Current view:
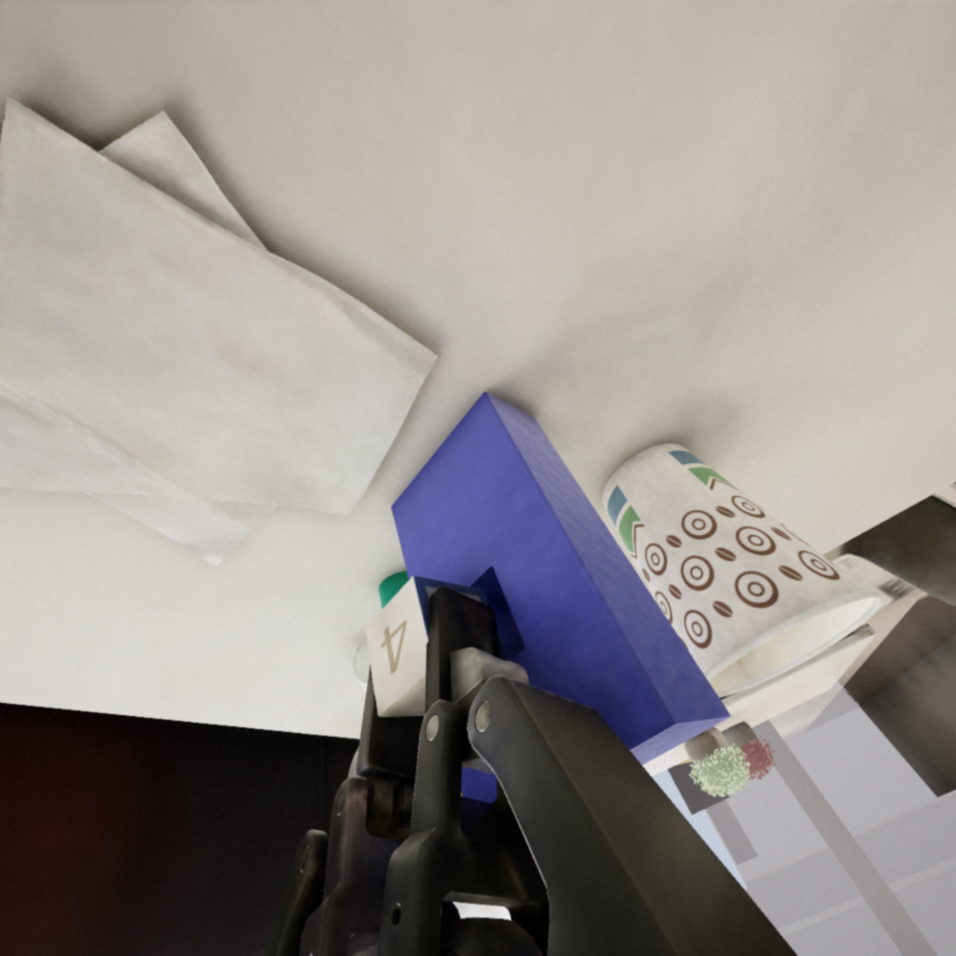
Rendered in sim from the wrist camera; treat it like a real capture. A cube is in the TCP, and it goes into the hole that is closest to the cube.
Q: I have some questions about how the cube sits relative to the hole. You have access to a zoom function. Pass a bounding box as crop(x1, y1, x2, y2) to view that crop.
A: crop(220, 500, 570, 850)
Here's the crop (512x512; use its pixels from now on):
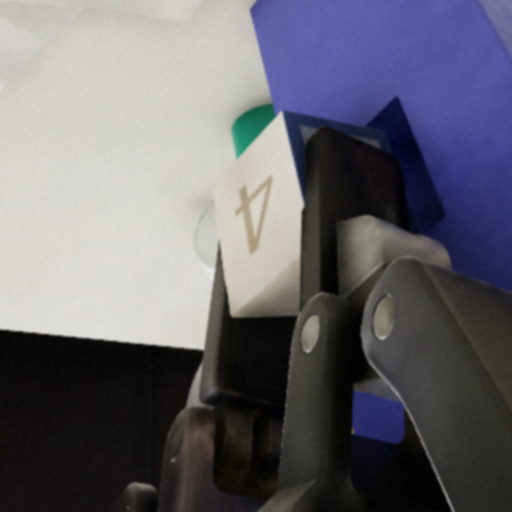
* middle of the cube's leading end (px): [365, 220]
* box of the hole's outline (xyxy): [323, 94, 446, 287]
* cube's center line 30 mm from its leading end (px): [256, 210]
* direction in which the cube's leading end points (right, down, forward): [0.74, 0.30, 0.60]

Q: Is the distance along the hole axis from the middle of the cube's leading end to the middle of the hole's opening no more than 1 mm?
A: yes
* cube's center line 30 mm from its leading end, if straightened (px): [256, 214]

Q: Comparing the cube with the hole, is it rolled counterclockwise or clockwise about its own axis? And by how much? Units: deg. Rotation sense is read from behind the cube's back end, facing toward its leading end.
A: counterclockwise, 1°

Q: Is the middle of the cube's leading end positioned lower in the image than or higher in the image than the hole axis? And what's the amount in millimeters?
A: lower, 7 mm

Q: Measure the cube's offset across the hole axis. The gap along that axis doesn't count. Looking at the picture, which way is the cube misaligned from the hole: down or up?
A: Down

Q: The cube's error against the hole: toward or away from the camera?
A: Away

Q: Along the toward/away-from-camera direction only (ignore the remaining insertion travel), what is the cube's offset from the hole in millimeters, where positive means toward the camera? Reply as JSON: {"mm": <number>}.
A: {"mm": -3}
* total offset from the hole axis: 8 mm
